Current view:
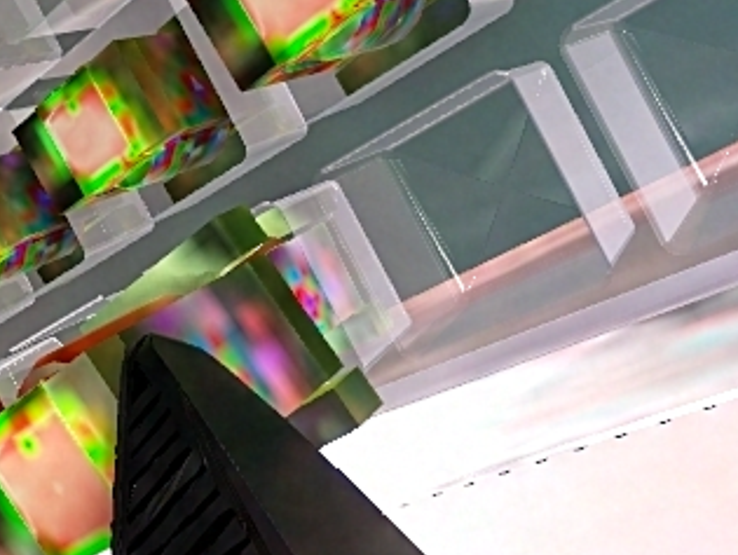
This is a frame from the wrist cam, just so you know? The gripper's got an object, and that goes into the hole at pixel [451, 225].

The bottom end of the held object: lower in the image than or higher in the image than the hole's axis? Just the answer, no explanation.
Lower
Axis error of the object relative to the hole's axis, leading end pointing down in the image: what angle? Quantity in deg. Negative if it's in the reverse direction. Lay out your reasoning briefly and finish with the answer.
Leading end at (251, 343)
50 mm back along its center line: (61, 476)
If it were straight, that would be at (56, 476)
The difference has a component of 1.7 px up in the image
At about 7.32 px/mm, that's 1.7 / 7.32 = 0.2 mm
Its back end leans asin(0.2 / 50) = 0° that way
=> 0
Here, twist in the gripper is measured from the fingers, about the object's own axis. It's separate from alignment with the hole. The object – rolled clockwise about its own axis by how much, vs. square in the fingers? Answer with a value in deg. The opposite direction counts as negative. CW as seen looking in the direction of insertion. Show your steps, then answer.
Across its leading end, its midline runs from (196, 263) to (307, 424)
Square in the fingers, that would run from (203, 258) to (300, 428)
So it's rolled about 6° counterclockwise
=> -6
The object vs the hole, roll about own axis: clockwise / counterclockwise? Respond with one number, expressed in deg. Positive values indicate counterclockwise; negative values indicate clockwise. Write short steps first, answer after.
Across its leading end, its midline runs from (196, 263) to (307, 424)
Matched to the hole, that would run from (205, 257) to (297, 429)
So it's rolled about 7° counterclockwise
=> 7
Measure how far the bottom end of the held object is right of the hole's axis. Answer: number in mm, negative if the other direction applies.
-17.4
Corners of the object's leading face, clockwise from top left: (145, 303), (253, 219), (371, 388), (250, 457)
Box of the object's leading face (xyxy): [145, 219, 371, 457]
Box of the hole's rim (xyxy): [305, 62, 619, 365]
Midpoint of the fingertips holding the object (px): (71, 388)
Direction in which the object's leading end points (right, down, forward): [0.55, -0.31, 0.77]
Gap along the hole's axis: 40.5 mm
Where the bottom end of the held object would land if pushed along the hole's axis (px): (351, 276)
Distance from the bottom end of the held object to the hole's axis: 21.5 mm
